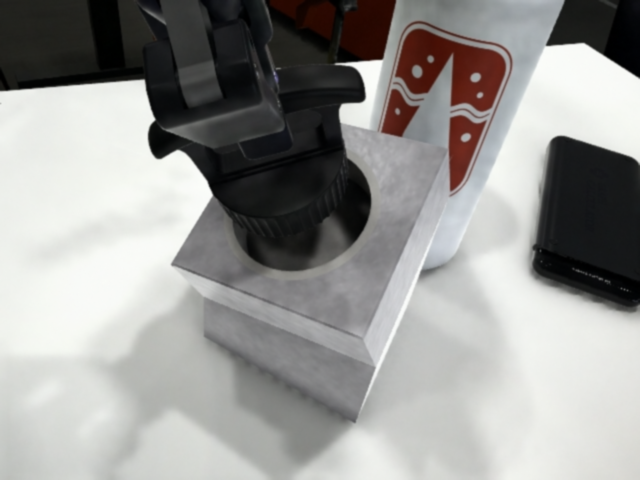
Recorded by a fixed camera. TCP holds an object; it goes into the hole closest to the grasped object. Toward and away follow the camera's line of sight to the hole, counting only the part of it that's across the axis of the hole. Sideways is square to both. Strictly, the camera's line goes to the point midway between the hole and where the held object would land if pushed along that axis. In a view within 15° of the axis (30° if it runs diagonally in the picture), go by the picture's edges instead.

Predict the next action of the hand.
Swing the object's back end 4° away from the camera, pivoting on its leading end. Shift the object 2 mm right and 17 mm toward the camera. Then slide it straight in.
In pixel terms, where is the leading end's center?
[283, 178]
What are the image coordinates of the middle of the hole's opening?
[300, 206]
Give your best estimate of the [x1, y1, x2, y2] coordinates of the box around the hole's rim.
[232, 148, 371, 271]
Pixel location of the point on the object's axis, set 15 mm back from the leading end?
[276, 162]
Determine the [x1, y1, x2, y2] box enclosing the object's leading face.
[220, 124, 348, 238]
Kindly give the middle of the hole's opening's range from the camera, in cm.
28.4 cm
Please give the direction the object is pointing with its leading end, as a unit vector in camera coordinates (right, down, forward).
[0.16, 0.42, 0.89]
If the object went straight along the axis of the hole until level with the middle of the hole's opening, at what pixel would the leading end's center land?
[285, 182]
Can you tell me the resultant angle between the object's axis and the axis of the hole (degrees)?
5°
